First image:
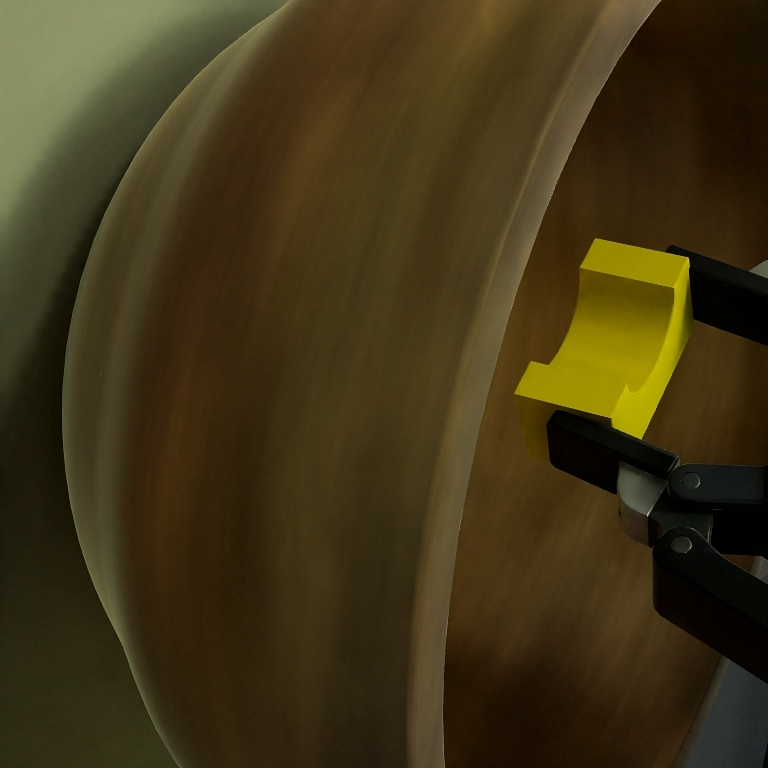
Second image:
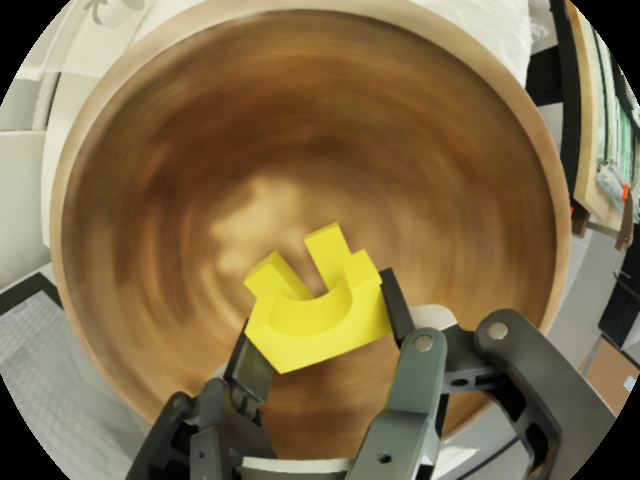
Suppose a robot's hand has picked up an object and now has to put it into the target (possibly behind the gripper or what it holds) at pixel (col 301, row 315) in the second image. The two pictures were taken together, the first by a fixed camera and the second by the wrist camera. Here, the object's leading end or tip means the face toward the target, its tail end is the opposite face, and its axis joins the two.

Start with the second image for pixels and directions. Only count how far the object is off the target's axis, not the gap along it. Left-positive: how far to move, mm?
10.1 mm
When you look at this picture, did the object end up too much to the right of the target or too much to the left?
right
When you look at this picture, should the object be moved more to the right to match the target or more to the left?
left
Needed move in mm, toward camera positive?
-17.3 mm
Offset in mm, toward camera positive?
17.3 mm
